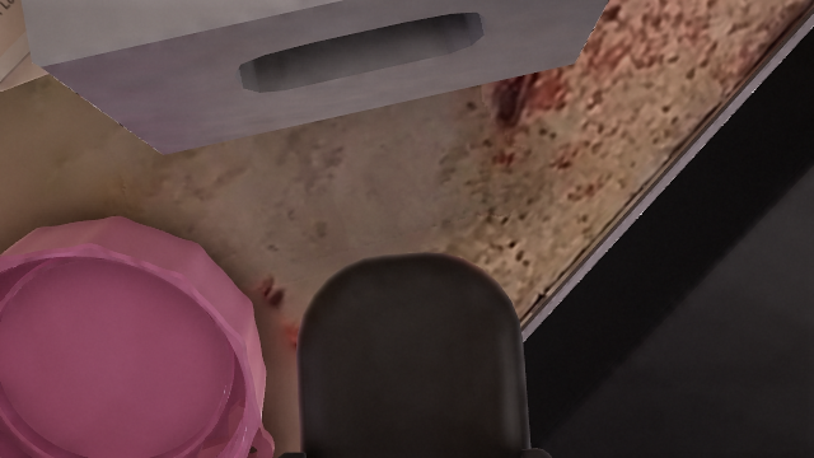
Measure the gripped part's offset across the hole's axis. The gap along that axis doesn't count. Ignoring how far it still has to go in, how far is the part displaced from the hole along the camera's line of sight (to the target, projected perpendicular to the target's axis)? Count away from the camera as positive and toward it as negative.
+9.6 mm
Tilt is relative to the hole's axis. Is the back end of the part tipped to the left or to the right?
left
